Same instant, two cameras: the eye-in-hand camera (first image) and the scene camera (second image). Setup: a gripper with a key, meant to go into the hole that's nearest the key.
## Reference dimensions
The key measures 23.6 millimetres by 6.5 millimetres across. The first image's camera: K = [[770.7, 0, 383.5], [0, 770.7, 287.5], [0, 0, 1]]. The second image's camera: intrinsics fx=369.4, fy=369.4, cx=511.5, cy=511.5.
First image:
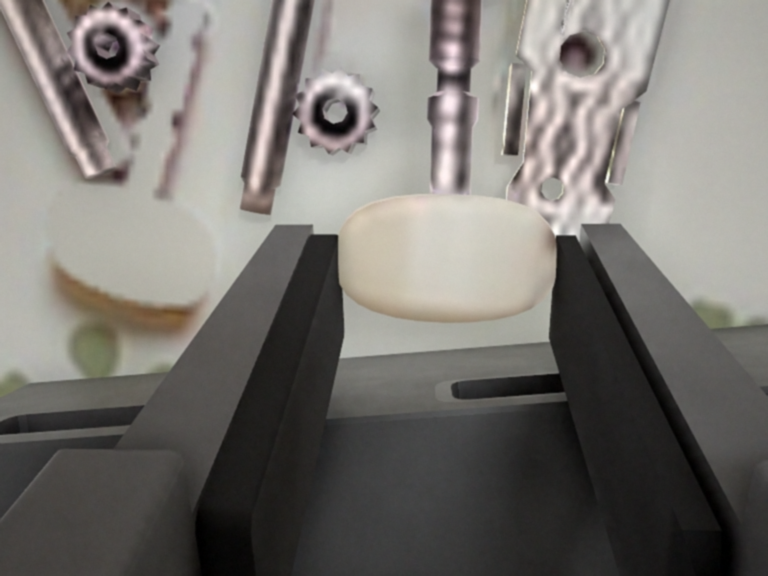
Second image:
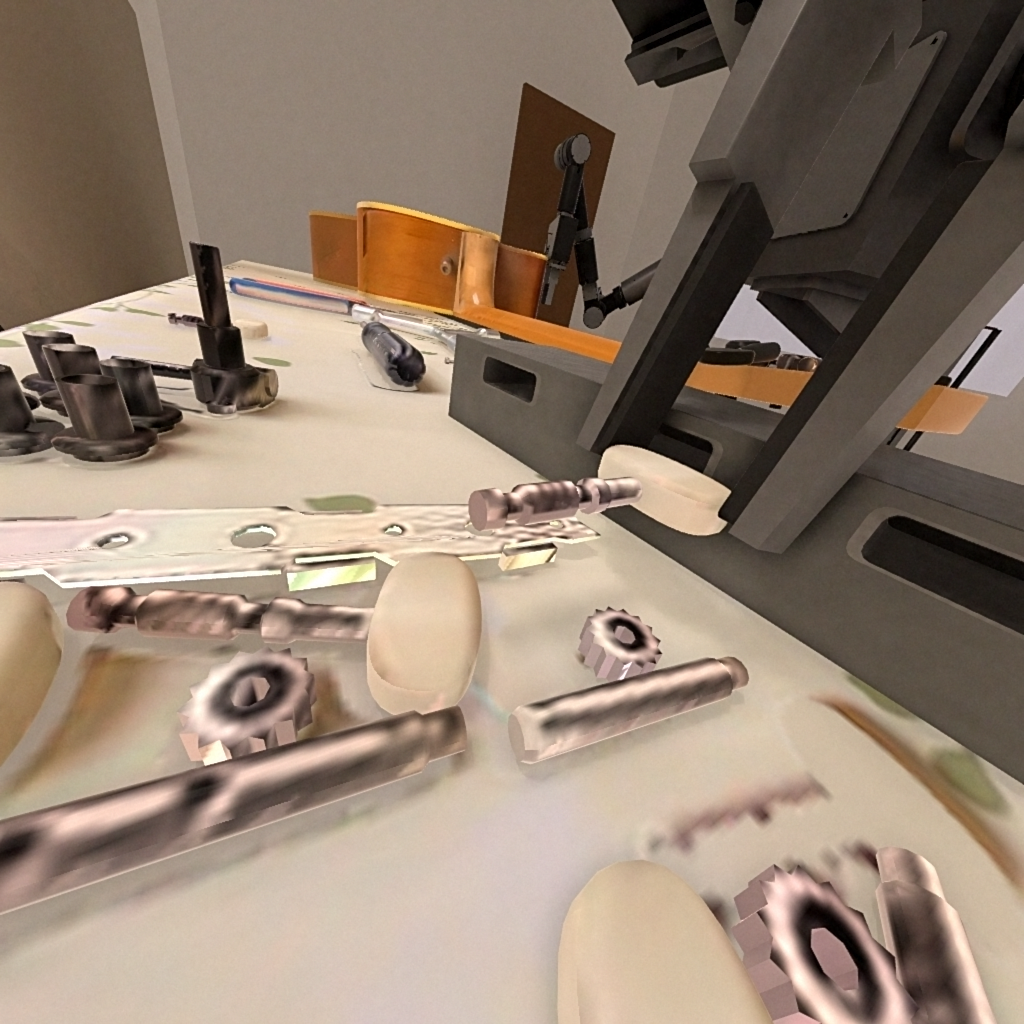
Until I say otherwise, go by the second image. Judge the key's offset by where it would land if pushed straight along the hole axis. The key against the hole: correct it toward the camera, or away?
away

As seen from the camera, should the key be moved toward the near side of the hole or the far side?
far

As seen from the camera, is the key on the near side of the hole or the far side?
near

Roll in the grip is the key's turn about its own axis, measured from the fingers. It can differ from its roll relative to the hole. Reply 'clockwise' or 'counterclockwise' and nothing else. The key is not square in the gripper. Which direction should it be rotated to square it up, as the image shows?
clockwise

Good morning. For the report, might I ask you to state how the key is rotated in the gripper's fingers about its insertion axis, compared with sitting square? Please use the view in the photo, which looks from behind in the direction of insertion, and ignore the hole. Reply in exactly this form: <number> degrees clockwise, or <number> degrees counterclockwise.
2 degrees counterclockwise

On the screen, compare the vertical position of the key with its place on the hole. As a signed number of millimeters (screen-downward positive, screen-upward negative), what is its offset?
+9.1 mm

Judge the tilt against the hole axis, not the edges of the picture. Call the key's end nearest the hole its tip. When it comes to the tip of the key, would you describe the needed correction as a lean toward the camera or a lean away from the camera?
Away

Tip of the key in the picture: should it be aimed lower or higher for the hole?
higher

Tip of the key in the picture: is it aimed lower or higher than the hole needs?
lower

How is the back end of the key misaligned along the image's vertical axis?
Tilted up
